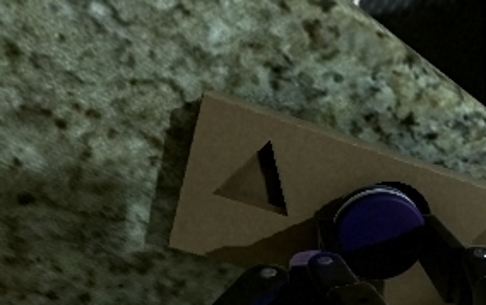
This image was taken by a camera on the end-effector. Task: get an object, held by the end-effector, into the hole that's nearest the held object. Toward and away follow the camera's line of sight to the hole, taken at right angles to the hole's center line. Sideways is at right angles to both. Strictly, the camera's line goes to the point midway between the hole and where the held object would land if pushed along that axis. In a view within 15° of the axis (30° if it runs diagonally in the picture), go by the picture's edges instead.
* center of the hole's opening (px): (386, 224)
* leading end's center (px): (373, 226)
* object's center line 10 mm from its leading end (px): (378, 236)
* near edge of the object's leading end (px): (353, 190)
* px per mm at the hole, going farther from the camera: 2.0
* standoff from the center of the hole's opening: 0.6 mm
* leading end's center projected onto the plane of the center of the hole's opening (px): (373, 226)
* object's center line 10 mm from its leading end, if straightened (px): (378, 236)
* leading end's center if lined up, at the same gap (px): (387, 224)
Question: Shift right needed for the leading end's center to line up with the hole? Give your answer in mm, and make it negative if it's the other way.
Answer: 5.6
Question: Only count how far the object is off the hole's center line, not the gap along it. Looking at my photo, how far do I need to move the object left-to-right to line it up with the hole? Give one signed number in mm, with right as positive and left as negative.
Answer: +5.6 mm
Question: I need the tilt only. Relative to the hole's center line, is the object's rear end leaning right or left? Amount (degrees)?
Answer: 0.1 deg left
